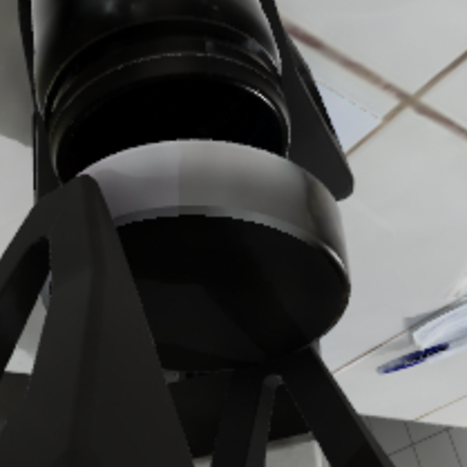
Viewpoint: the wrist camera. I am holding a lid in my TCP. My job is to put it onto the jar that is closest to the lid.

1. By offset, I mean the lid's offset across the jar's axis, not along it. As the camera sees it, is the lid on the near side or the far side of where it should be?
the near side
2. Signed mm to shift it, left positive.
1 mm
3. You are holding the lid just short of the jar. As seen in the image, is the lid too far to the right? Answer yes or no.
Yes
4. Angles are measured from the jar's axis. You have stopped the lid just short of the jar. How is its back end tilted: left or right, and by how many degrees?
Left, 10°
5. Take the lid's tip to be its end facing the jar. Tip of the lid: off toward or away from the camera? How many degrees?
Away, 5°
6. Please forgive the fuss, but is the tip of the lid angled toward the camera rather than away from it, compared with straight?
No
